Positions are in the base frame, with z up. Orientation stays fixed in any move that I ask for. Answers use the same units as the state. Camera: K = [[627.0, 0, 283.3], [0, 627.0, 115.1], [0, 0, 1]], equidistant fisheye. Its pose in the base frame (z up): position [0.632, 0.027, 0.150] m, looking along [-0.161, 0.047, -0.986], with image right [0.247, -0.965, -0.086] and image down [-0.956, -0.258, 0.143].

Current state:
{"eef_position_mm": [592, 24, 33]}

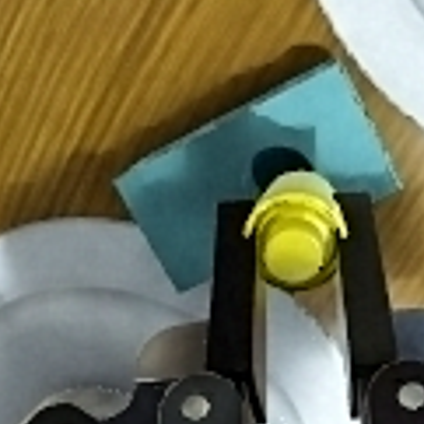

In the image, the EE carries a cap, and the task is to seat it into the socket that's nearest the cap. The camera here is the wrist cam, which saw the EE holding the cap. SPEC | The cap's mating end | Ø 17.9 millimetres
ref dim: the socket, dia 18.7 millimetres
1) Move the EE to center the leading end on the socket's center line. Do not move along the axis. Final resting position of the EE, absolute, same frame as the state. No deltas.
[588, 30, 33]
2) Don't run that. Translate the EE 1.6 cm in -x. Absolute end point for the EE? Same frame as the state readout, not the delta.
[576, 24, 33]
